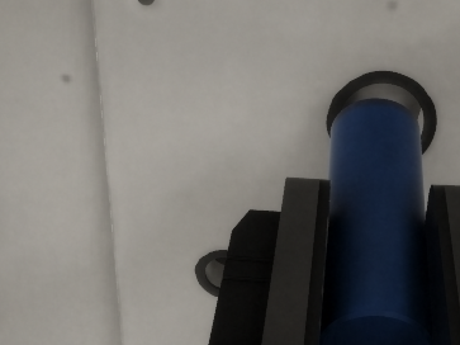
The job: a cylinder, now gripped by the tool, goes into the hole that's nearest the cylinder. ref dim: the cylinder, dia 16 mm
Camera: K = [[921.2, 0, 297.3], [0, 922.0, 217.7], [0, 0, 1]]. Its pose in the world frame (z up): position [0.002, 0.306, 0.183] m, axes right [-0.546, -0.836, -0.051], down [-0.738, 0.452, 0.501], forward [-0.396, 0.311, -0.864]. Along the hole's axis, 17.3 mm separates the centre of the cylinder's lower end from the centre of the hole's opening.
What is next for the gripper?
Swing the cylinder's rear end 12° nearer to the camera, pivoting on its leading end. Move the cylinder 0.13 cm to the right and 0.58 cm further from the camera. Then push it straight in.

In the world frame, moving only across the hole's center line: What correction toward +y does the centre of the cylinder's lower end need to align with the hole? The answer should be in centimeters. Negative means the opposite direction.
0.16

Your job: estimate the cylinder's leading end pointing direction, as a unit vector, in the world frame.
[0.17, -0.13, -0.98]

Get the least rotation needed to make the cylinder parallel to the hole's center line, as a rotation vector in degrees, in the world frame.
[7, 10, 0]

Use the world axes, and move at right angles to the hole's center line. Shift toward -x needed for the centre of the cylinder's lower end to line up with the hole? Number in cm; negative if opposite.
0.58

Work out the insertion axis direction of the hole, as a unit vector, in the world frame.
[0.00, 0.00, -1.00]
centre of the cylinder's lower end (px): (375, 133)
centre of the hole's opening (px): (381, 122)
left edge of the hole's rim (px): (338, 125)
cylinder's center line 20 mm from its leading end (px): (375, 207)
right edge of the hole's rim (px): (424, 119)
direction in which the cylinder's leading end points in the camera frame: [0.06, -0.67, 0.74]
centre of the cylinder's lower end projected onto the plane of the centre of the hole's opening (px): (373, 95)
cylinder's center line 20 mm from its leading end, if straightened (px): (377, 186)
